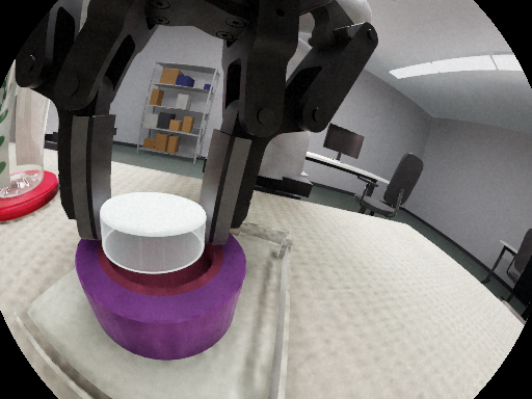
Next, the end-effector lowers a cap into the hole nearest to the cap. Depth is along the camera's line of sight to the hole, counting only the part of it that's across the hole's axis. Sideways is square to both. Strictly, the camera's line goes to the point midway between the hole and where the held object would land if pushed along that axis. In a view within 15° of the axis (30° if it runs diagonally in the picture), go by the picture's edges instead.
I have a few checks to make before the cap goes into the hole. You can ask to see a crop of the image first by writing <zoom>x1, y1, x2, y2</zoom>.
<zoom>20, 180, 220, 380</zoom>
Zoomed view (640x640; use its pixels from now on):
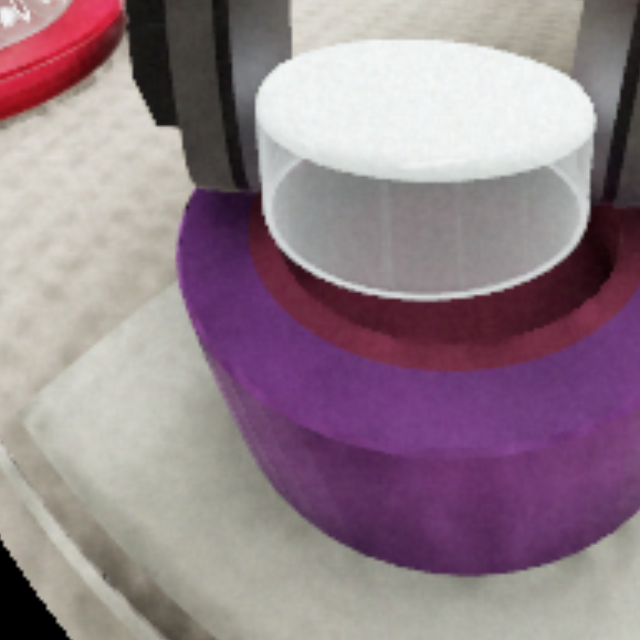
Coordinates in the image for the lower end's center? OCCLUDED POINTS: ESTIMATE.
(425, 196)
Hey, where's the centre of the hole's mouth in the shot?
(448, 208)
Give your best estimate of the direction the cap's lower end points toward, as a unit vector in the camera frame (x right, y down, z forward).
[-0.20, 0.95, 0.23]
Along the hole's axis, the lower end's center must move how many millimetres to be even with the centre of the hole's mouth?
4.2 mm
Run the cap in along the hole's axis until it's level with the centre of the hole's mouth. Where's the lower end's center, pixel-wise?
(426, 226)
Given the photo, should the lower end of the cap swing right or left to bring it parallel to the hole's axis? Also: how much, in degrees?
0°
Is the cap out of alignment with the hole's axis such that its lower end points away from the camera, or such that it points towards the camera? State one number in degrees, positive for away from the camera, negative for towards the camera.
-6
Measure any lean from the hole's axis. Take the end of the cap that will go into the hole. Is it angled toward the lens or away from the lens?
Toward the lens
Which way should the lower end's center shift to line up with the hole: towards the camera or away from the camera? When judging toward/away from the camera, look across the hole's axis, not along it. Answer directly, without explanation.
Away
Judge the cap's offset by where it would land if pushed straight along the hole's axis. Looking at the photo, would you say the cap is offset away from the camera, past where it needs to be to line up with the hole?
No
